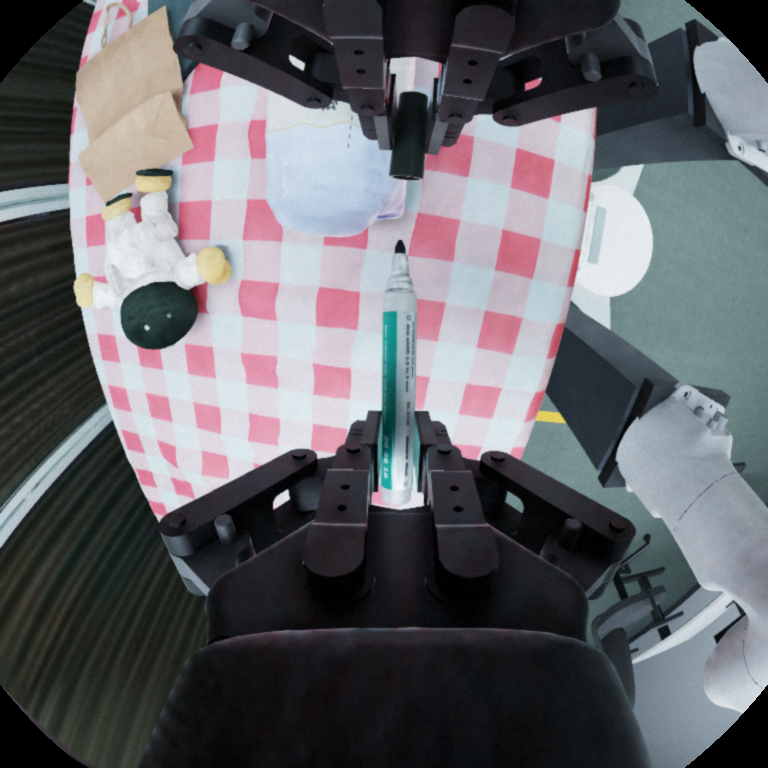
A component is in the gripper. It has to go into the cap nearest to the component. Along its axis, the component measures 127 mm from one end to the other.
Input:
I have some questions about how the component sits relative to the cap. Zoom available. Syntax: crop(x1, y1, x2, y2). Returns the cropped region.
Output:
crop(350, 130, 510, 290)
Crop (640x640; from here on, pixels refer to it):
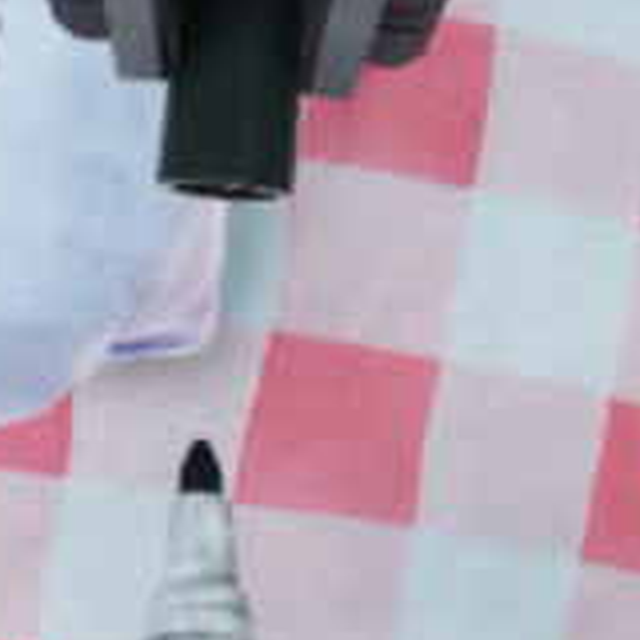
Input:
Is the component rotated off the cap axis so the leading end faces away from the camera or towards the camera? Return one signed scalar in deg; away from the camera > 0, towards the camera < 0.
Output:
22
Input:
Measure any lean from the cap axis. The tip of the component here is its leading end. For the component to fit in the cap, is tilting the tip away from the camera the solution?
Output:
No
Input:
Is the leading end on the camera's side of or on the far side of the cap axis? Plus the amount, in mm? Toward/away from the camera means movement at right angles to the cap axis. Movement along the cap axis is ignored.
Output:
Can't tell exactly from this view: probably between 16.0 mm to the camera's side and 2.0 mm to the far side. I'd look again from closer, or from another side.
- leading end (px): (201, 440)
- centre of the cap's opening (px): (224, 192)
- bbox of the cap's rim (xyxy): [170, 184, 278, 200]
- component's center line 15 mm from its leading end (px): (200, 560)
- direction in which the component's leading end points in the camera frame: [0.01, -0.99, -0.10]
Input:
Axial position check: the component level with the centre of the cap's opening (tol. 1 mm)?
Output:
no
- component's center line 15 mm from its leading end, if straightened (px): (189, 561)
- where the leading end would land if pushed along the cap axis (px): (224, 190)
